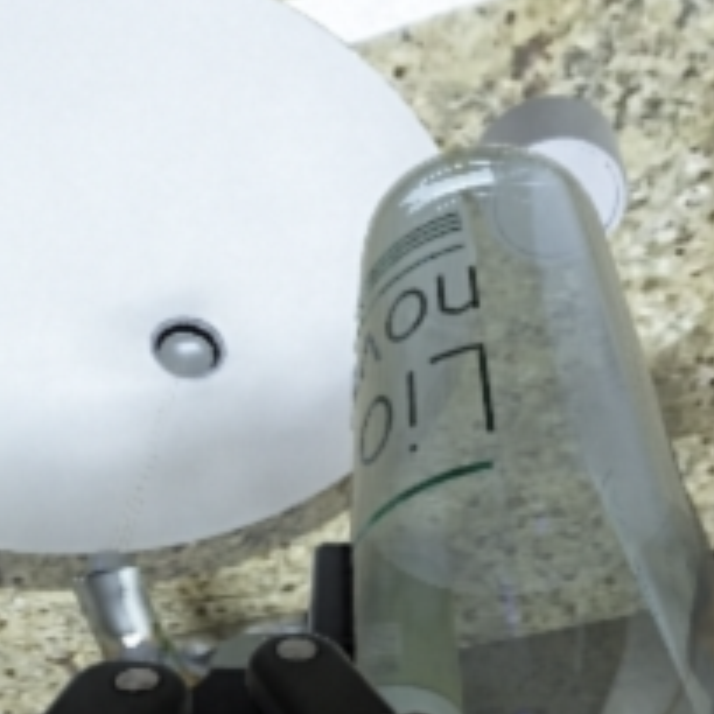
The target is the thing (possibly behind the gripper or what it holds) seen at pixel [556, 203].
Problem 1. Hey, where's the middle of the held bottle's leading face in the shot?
(480, 245)
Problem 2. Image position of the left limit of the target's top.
(486, 222)
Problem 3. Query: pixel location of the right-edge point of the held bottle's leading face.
(596, 216)
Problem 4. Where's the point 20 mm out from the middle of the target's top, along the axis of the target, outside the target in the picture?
(568, 246)
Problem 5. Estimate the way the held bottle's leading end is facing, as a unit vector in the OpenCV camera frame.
[0.02, -0.71, 0.71]
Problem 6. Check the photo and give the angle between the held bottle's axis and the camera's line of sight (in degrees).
36°
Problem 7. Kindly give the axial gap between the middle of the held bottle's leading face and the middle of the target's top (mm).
4.9 mm
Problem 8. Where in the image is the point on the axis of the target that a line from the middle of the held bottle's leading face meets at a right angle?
(559, 213)
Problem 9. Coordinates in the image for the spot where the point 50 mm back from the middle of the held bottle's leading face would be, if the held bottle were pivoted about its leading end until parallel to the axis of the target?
(500, 372)
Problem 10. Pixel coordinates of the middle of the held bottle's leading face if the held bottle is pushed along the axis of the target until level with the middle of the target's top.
(478, 234)
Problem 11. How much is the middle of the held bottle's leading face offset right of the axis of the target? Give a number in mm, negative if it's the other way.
-19.2
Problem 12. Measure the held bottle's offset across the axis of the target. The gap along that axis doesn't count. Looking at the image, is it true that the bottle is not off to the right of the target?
Yes
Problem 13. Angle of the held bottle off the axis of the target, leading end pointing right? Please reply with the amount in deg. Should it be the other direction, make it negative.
1
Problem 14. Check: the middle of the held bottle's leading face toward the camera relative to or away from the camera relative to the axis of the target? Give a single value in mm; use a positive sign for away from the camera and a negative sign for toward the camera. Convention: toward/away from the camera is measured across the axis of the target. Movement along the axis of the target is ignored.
2.8
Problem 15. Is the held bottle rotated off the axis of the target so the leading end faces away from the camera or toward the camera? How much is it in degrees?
toward, 5°
